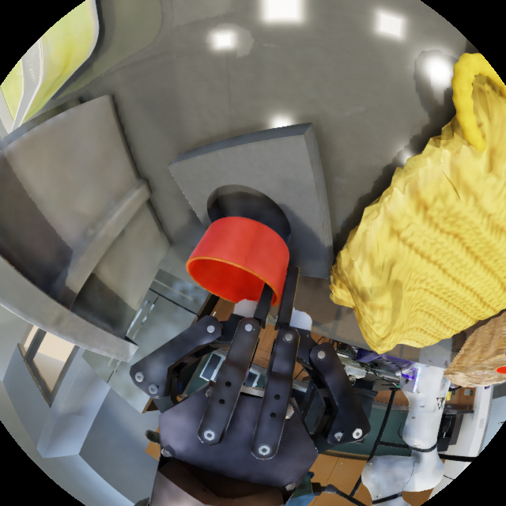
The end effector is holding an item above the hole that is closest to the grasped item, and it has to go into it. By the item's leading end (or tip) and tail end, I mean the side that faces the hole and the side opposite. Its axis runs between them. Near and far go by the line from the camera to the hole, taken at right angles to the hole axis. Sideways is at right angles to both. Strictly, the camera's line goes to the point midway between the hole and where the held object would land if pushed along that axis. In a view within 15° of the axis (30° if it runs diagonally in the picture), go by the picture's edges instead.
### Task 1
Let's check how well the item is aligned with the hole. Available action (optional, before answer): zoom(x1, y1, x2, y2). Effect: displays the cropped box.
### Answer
zoom(160, 150, 330, 320)
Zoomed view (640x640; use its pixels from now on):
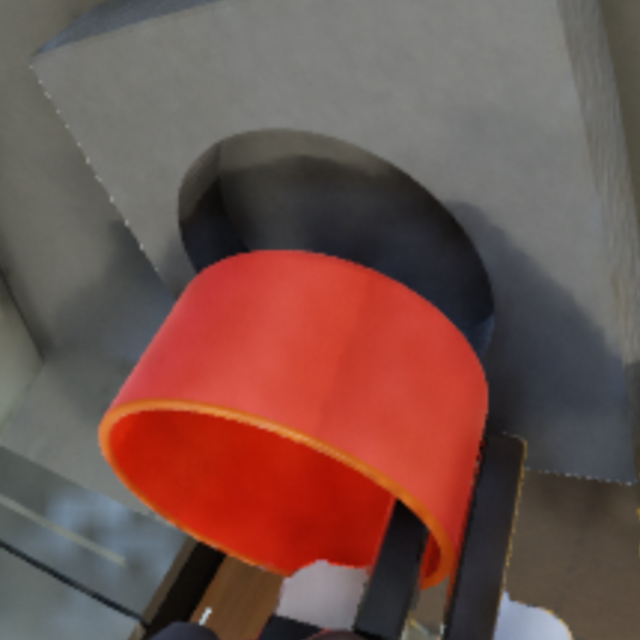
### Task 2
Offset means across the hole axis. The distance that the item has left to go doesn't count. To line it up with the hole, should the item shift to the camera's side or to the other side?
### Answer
the camera's side
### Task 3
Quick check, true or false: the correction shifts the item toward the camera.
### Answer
True
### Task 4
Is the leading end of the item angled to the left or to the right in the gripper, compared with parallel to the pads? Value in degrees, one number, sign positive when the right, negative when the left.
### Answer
2.9
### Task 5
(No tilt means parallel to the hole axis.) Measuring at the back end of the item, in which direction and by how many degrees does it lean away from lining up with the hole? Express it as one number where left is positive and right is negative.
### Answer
-6.1°
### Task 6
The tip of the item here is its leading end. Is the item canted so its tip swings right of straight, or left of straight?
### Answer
Left
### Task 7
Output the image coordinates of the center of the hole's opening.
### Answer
(325, 276)
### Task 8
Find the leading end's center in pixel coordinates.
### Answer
(332, 359)
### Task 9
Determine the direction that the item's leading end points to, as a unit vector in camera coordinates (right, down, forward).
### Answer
[0.31, -0.79, 0.52]
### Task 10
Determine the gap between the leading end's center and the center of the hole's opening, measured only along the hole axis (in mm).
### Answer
10.0 mm
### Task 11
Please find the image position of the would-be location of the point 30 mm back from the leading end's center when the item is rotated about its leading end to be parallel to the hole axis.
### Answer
(256, 491)
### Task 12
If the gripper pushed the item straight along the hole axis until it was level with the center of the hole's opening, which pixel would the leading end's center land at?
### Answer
(354, 321)
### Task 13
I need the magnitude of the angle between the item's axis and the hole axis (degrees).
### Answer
6.2°
